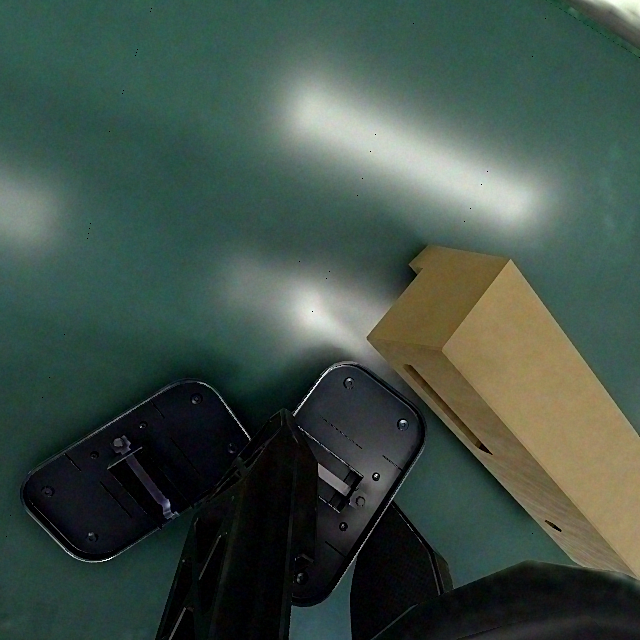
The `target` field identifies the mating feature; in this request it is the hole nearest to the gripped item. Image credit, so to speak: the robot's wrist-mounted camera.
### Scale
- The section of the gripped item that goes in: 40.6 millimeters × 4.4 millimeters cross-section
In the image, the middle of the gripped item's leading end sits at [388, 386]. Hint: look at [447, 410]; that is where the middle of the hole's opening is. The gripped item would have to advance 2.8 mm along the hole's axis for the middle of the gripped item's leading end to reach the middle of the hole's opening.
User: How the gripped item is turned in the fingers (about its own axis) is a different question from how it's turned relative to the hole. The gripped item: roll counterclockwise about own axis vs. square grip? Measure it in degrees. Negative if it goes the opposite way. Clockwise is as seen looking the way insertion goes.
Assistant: 20.1

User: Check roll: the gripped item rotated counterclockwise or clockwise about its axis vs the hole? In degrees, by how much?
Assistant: Counterclockwise, 20.6°

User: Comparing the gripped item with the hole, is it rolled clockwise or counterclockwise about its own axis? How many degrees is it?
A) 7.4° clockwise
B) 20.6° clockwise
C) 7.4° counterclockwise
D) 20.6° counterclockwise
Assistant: D

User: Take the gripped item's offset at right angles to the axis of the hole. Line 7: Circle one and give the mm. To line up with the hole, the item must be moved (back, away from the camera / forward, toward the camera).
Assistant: Forward, toward the camera, 8.9 mm

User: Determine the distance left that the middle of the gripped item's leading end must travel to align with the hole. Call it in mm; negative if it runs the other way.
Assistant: -18.5

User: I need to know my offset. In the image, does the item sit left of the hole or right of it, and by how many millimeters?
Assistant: Left of it, 18.5 mm

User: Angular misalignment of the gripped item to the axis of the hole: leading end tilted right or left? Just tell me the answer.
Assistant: Left

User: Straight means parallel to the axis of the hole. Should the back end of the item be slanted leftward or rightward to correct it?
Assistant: It should be slanted leftward.

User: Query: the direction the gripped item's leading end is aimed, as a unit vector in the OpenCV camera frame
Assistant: [0.59, -0.76, 0.27]

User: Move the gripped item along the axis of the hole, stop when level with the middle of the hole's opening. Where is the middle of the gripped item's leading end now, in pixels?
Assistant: [394, 379]
